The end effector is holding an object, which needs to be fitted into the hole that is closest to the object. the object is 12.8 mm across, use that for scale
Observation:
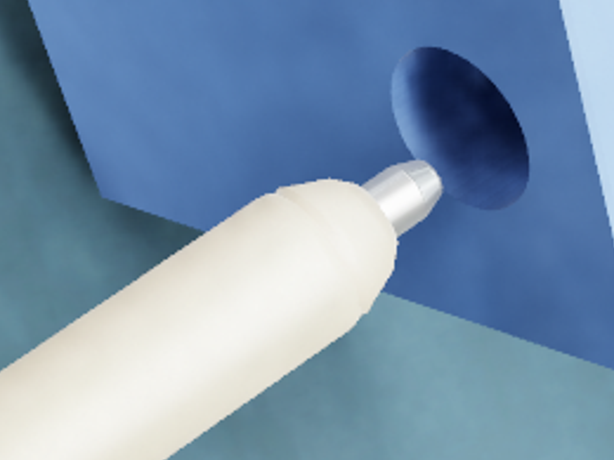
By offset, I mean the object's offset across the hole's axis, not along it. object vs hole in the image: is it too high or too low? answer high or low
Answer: low

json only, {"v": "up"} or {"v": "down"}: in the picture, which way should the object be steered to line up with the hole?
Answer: {"v": "up"}

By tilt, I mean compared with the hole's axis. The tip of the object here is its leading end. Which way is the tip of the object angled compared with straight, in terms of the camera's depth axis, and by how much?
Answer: Toward the camera, 12°

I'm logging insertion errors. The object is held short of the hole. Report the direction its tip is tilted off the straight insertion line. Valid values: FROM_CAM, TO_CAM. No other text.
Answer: TO_CAM

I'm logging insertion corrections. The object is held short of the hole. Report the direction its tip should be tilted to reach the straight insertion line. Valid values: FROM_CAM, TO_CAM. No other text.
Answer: FROM_CAM
